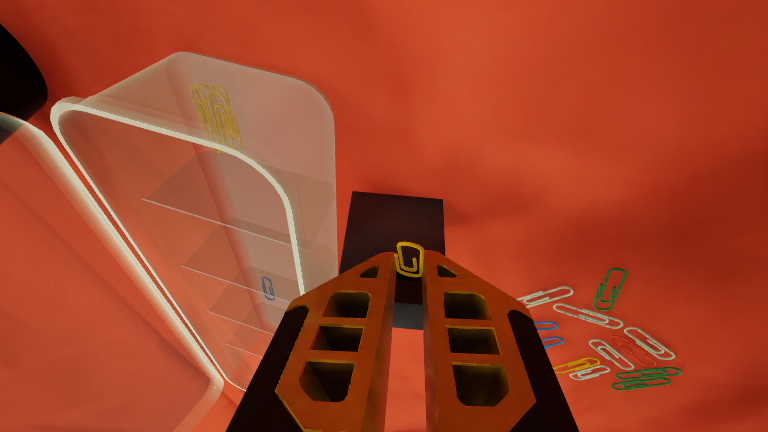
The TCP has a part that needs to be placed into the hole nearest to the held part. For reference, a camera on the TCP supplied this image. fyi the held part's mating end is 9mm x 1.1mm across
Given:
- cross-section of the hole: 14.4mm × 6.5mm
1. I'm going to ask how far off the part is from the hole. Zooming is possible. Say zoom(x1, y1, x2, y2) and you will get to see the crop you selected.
zoom(320, 160, 500, 340)
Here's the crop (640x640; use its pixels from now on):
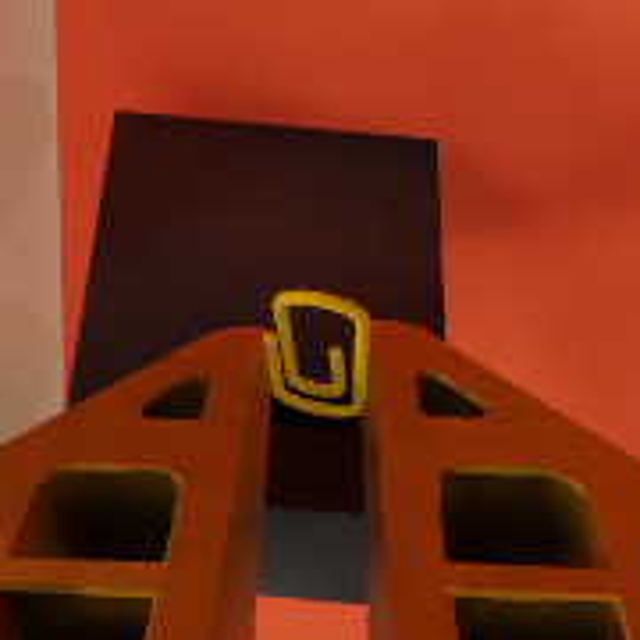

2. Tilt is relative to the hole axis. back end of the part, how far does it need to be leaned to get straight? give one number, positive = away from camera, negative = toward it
+19.4°

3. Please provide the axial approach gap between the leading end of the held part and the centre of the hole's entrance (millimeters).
11.5

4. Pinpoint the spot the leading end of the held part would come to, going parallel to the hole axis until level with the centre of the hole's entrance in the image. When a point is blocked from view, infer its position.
(306, 468)

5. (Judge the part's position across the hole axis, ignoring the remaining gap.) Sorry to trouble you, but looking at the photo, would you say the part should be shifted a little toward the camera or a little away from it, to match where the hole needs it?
away

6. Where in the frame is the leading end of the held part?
(319, 409)

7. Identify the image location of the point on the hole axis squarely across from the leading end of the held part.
(307, 339)

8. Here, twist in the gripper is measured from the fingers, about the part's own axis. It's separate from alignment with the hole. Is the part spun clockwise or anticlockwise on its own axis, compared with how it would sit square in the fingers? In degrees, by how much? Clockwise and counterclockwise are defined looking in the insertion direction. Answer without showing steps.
10.1 degrees clockwise

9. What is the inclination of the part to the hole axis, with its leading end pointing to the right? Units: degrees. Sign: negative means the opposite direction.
4.5

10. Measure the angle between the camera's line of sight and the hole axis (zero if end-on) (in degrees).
33.2

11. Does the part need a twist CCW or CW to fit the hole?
It needs a 9.4° twist CCW.

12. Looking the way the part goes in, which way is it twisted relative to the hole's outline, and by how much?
Clockwise, 9.4°

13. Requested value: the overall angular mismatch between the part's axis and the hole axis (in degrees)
19.9
